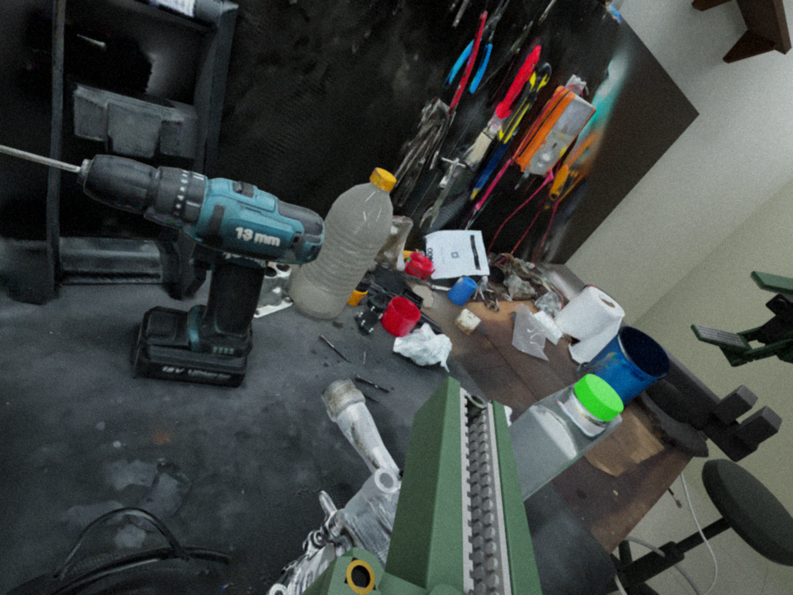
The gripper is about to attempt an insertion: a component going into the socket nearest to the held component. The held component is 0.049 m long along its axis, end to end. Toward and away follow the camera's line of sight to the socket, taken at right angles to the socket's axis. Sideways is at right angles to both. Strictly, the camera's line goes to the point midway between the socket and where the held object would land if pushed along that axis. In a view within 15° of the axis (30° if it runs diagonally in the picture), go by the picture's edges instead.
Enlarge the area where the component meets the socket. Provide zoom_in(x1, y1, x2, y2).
zoom_in(330, 450, 430, 550)
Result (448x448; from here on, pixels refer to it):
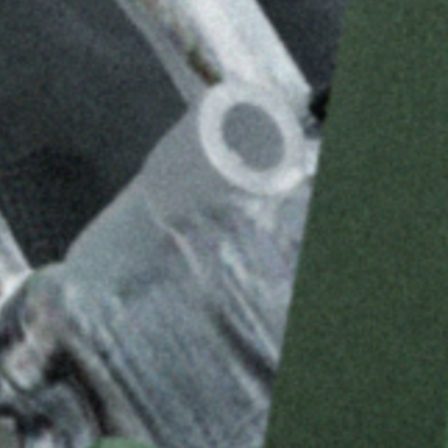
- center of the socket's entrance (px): (253, 135)
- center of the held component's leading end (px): (332, 120)
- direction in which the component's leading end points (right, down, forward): [-0.50, 0.72, 0.47]
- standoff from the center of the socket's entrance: 12 mm
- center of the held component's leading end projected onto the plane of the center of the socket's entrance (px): (264, 190)
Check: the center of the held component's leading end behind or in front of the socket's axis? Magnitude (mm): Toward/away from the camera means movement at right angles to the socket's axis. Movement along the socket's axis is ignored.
3 mm in front
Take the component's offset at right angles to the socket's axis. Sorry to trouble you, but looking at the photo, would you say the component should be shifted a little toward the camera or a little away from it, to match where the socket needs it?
away
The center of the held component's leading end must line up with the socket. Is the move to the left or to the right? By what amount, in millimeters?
4 mm left
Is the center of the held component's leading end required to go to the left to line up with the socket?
yes
